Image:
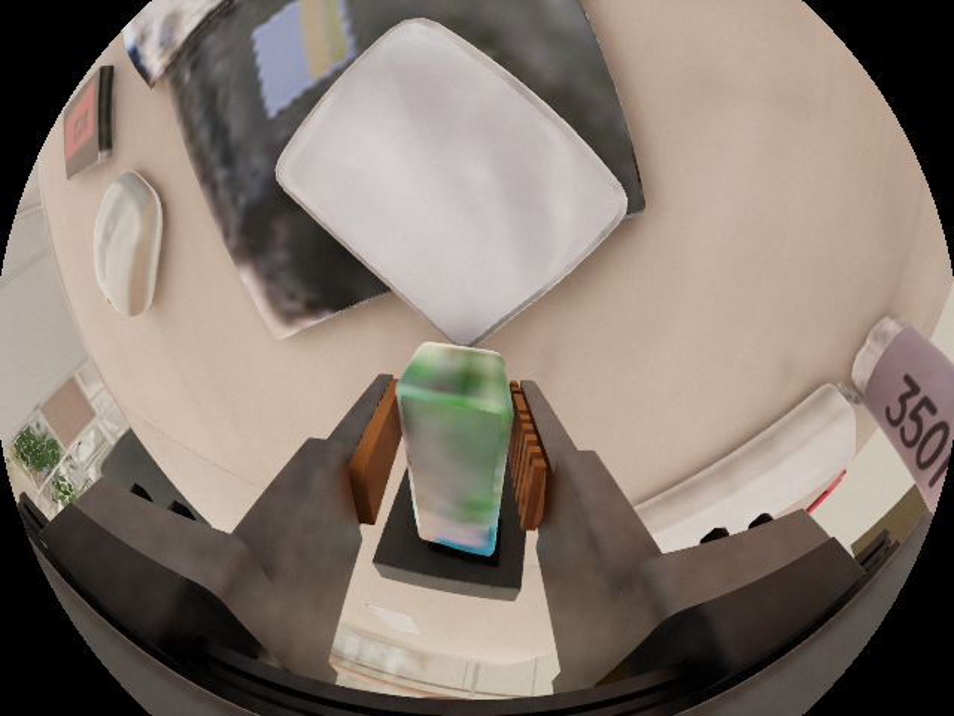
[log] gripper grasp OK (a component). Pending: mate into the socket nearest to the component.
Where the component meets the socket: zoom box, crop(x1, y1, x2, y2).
crop(300, 260, 630, 590)
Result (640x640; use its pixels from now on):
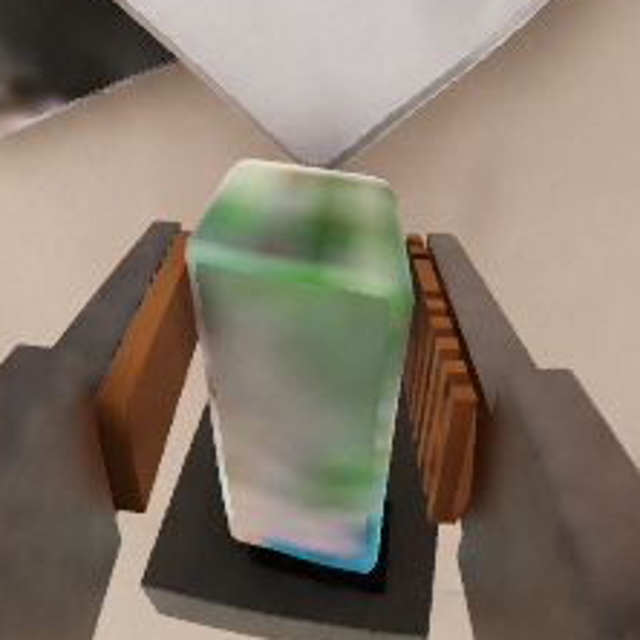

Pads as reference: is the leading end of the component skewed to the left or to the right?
Right

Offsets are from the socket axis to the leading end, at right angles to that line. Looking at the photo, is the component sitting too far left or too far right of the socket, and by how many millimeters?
Too far left, 3 mm

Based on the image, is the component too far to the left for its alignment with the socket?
Yes

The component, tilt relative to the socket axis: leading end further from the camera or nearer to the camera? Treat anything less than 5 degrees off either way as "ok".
ok

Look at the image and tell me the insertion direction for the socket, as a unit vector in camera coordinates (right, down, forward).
[-0.03, 0.82, 0.57]

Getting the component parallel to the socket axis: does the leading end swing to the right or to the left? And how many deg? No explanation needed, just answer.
0.3 degrees left

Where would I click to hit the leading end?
[309, 518]

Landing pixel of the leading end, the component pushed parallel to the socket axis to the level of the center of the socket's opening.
[310, 538]

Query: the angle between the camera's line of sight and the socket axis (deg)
24.3

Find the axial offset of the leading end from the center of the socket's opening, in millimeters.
11

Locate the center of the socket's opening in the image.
[324, 537]
